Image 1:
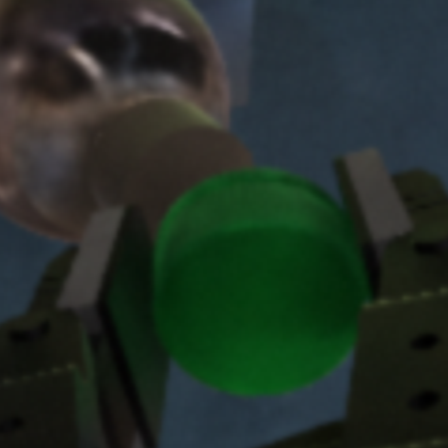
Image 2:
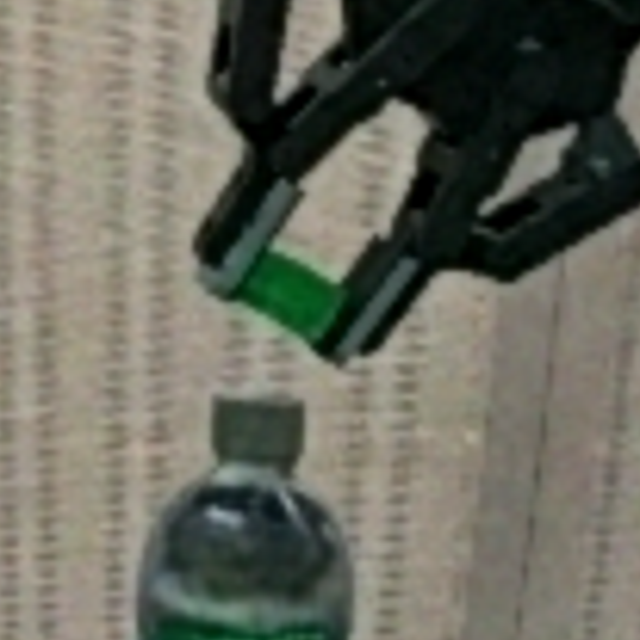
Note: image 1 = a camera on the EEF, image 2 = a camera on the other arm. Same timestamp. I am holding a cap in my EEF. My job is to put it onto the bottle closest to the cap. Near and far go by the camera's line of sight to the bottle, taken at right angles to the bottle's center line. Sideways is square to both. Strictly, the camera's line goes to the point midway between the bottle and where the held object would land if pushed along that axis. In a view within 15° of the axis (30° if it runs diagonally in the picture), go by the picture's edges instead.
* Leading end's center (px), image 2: (266, 317)
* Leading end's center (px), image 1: (255, 255)
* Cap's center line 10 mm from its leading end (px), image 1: (258, 289)
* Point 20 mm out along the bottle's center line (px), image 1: (247, 245)
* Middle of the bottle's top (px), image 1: (191, 196)
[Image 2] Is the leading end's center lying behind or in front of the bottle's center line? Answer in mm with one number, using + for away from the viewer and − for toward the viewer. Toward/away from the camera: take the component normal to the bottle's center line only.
0.1
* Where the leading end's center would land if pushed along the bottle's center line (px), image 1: (188, 197)
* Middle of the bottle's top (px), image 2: (260, 397)
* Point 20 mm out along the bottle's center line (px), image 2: (264, 327)
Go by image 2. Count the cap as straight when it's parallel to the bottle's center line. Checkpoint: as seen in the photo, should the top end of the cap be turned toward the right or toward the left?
left
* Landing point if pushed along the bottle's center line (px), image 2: (261, 397)
